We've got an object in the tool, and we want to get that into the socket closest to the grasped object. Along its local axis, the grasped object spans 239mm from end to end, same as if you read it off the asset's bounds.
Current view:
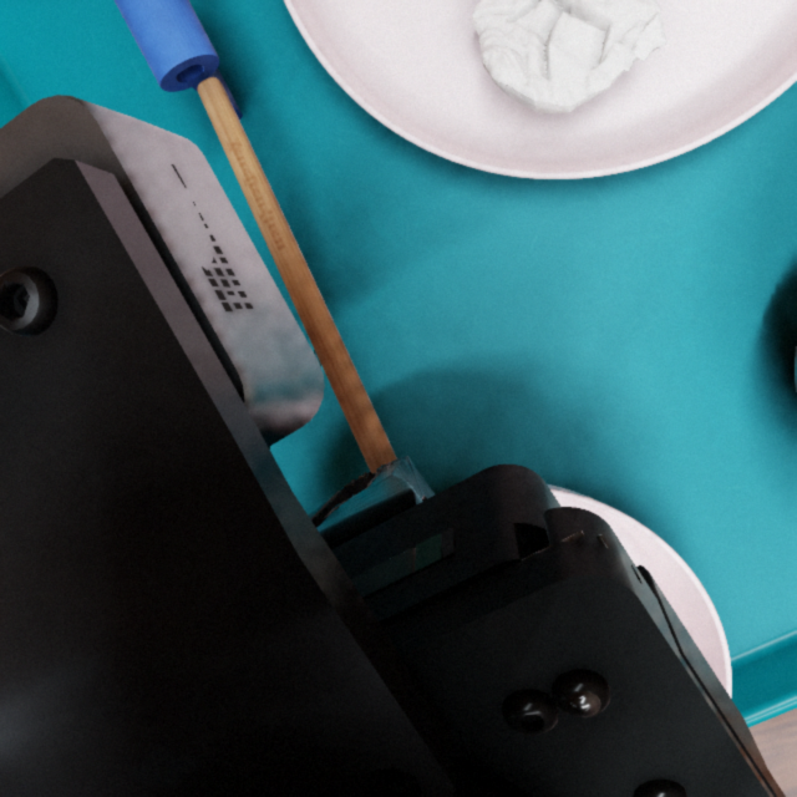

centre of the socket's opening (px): (190, 73)
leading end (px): (208, 85)
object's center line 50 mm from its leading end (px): (276, 232)
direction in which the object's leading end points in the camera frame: [-0.42, -0.88, 0.24]
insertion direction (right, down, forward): [-0.46, -0.88, -0.07]
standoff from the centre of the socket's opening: 3.4 mm
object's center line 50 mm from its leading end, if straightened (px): (293, 245)
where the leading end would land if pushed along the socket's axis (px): (202, 74)
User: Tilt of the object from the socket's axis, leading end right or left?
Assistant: right
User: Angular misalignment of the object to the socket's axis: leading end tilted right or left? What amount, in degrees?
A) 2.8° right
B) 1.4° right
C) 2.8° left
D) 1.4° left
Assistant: A
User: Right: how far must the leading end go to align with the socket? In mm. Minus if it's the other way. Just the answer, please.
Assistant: -3.0
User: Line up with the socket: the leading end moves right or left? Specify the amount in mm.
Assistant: left, 3.0 mm
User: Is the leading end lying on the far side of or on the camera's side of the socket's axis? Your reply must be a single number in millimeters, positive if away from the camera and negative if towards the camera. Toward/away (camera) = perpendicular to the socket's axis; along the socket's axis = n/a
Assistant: +4.0
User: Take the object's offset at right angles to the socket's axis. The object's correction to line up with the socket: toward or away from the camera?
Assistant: Toward
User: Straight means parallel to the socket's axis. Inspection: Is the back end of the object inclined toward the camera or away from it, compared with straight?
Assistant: The back end is inclined 17.9° toward the camera.
